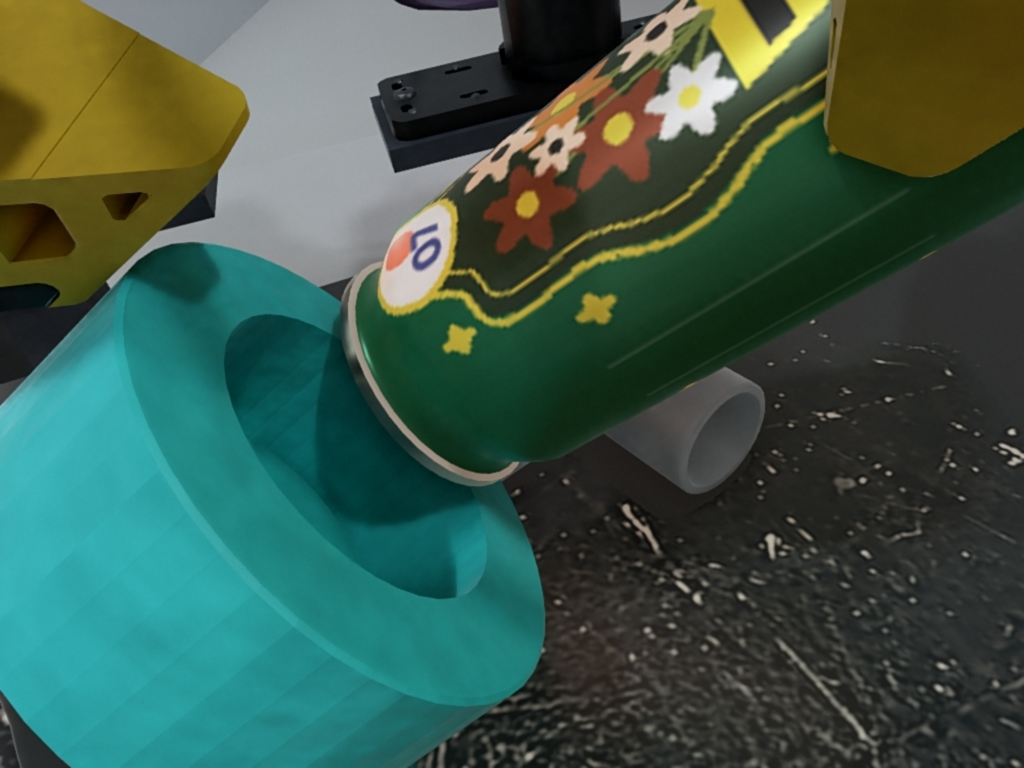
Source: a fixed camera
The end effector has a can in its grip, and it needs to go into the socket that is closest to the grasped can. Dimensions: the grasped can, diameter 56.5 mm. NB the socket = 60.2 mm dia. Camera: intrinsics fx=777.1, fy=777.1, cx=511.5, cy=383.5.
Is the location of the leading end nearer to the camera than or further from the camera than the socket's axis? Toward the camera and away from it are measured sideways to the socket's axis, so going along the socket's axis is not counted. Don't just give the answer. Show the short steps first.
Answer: Leading end at (436, 373), socket at (369, 447)
Gap along the axis ≈ 7.0 mm
Pushed straight in, it lands at (412, 393)
Its miss has a component of 66.6 px further from the camera
Scale that way ≈ 2.01 px/mm
Offset = 66.6 / 2.01 = 33.1 mm
Final answer: further

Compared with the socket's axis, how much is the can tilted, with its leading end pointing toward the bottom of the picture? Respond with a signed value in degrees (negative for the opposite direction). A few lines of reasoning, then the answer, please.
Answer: Leading end at (436, 373)
50 mm back along its center line: (628, 243)
If it were straight, that would be at (618, 215)
The difference has a component of 27.3 px toward the bottom of the picture
At about 5.25 px/mm, that's 27.3 / 5.25 = 5.2 mm
Its rear end leans asin(5.2 / 50) = 6° that way, so its leading end points toward the top of the picture
Final answer: -6

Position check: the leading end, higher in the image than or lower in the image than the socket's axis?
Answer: higher

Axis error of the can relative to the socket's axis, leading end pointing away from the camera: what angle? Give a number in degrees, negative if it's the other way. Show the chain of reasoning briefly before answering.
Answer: If it were straight, the can would be seen about 72° from end-on
It's seen about 58° from end-on
Its rear end leans 72 - 58 = 14° nearer to the camera, so its leading end points further from the camera
Final answer: 14

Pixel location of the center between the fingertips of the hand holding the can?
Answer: (863, 136)

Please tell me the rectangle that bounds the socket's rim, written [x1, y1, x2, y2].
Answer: [224, 314, 486, 598]

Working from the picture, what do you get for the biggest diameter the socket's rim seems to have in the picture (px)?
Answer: 353

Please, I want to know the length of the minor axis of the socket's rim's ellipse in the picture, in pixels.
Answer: 158

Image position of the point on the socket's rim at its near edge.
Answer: (298, 511)

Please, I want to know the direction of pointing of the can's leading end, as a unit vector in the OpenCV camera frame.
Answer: [-0.75, 0.47, 0.46]

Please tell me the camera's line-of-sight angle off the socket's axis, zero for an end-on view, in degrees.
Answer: 64

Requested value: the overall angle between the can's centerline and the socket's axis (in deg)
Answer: 14
